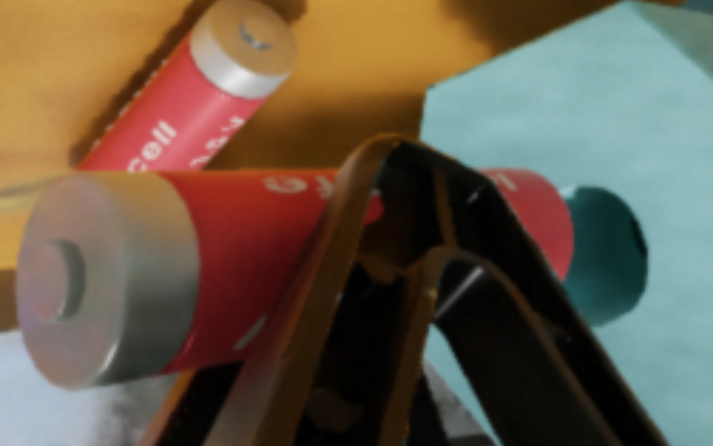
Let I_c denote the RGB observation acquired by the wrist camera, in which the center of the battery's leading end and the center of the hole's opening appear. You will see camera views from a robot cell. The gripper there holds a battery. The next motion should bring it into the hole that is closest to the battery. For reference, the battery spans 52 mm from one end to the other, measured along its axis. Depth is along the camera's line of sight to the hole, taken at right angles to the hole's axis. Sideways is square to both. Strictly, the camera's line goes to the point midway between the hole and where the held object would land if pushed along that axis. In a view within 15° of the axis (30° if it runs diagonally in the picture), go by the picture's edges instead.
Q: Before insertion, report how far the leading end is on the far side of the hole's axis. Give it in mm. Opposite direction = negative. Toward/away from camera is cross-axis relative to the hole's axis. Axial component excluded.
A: 0.0

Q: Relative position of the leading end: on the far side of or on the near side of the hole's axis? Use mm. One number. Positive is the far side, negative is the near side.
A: 0.0

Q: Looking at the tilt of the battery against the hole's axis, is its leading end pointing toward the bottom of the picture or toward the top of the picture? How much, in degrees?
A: down, 6°

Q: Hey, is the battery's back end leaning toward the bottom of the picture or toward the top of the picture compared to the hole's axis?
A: up

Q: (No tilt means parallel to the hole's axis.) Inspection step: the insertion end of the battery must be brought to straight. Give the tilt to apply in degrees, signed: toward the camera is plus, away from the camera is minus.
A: -6°

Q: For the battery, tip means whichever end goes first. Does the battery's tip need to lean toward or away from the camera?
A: It needs to lean away from the camera.

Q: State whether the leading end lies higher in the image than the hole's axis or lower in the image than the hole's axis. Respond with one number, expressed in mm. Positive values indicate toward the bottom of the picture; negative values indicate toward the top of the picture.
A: -3.9

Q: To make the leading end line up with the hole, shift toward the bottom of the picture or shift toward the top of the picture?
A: down
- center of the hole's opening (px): (584, 255)
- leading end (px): (523, 235)
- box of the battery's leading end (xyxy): [472, 168, 578, 304]
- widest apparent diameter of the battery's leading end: 137 px
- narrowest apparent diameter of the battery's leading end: 105 px
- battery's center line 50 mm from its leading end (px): (69, 279)
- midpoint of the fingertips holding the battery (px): (370, 221)
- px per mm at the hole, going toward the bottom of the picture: 8.9
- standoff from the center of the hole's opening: 12.0 mm
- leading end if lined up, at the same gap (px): (533, 271)
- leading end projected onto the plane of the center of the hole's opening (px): (575, 222)
